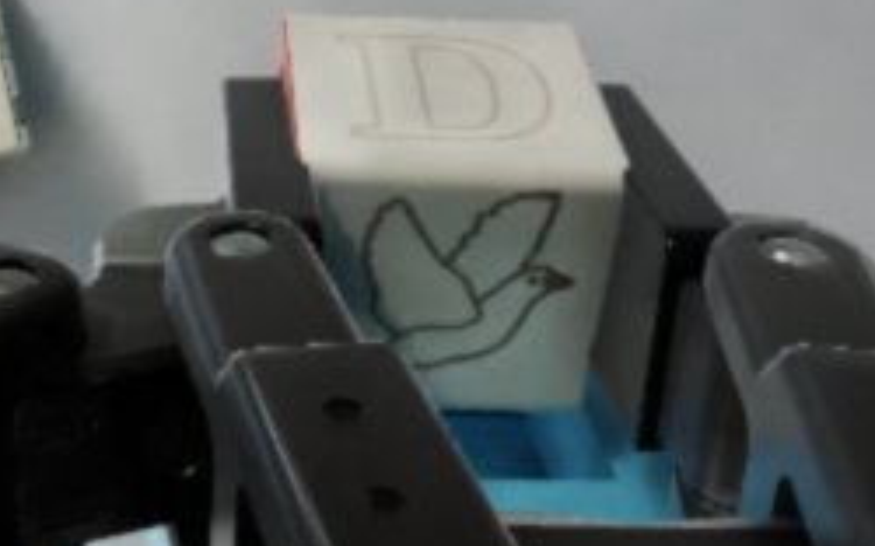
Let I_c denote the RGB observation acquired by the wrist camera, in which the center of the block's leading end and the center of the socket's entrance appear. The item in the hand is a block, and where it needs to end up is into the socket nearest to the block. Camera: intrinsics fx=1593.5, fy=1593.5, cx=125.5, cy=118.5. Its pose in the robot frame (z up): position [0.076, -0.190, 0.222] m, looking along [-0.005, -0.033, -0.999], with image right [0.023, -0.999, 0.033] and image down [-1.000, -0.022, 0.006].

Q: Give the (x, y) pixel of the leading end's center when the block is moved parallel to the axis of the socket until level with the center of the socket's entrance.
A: [402, 386]

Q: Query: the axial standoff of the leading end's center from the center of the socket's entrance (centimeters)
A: 0.85 cm

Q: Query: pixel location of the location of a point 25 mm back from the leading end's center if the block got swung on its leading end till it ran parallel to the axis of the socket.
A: [437, 109]

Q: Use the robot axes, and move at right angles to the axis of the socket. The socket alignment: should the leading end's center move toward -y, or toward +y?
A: -y

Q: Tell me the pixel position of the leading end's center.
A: [411, 320]

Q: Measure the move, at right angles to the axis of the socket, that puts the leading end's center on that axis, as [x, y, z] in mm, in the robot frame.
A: [-0.4, -3.0, 0.8]

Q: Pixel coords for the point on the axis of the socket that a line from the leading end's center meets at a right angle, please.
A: [440, 325]

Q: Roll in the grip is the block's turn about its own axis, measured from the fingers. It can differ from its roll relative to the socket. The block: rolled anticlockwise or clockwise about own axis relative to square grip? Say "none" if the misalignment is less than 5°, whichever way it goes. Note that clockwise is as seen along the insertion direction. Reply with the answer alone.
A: none

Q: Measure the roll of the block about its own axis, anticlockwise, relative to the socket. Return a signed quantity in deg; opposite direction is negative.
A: -3

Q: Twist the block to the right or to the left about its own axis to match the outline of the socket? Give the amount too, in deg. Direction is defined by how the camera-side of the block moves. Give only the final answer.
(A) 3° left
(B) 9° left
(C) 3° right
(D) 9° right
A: C

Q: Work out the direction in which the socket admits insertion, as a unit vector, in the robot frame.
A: [-0.91, 0.00, -0.40]

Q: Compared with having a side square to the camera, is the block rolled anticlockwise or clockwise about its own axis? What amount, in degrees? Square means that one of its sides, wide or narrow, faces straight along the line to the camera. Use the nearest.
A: anticlockwise, 12°

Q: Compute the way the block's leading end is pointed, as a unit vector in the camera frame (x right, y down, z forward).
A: [-0.02, 0.84, 0.54]

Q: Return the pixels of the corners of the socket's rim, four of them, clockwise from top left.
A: [272, 315], [539, 320], [618, 481], [304, 476]

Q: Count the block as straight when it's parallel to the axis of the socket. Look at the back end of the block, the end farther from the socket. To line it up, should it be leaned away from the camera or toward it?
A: Away

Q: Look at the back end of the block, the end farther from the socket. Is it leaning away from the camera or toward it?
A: Toward it

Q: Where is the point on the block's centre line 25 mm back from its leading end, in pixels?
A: [439, 126]

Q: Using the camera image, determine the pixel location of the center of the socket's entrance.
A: [431, 392]
